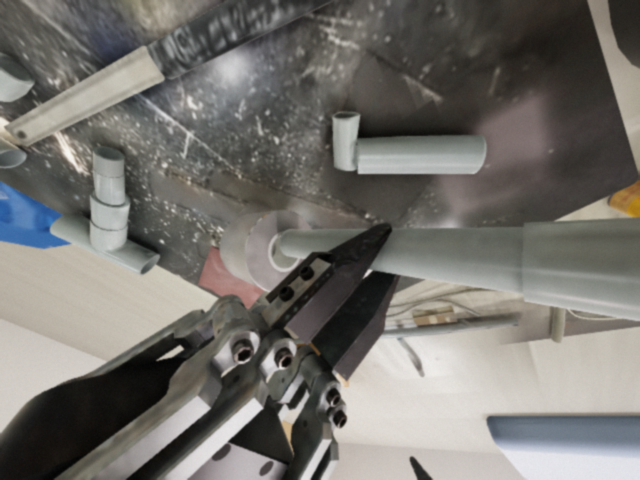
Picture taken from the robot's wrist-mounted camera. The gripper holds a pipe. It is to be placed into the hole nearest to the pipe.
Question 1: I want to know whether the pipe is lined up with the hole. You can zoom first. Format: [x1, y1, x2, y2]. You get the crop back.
[260, 200, 360, 300]
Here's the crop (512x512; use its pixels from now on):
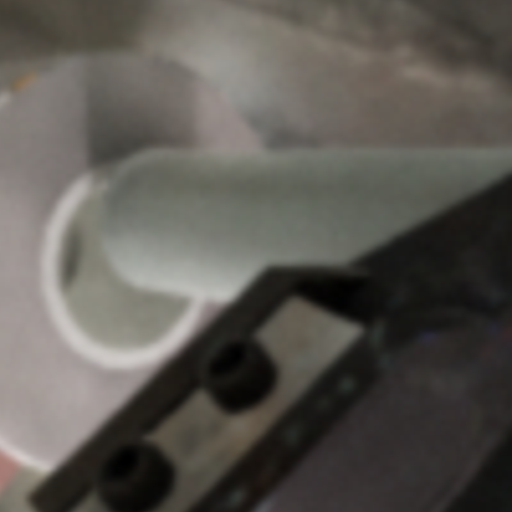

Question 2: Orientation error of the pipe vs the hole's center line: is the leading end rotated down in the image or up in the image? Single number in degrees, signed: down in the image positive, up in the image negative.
+1

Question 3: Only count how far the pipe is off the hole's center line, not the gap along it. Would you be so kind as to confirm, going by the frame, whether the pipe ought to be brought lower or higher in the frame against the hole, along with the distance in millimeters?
Lower, 7 mm

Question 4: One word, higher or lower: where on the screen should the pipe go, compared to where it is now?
lower

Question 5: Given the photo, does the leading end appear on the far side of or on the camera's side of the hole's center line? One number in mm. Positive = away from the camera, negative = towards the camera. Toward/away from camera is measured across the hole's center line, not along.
+1

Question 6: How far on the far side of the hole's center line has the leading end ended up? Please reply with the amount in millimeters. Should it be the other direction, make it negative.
+1

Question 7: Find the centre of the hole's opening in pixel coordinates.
(131, 264)

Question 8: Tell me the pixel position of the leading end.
(152, 219)

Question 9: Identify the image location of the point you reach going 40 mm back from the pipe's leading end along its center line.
(331, 232)

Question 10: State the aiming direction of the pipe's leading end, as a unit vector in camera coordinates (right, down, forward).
[-0.68, -0.03, 0.74]

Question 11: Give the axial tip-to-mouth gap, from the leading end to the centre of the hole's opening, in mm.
2 mm

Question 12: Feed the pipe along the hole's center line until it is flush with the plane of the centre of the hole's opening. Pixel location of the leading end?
(143, 218)

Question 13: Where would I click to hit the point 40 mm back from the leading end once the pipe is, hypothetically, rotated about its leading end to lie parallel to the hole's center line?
(334, 236)
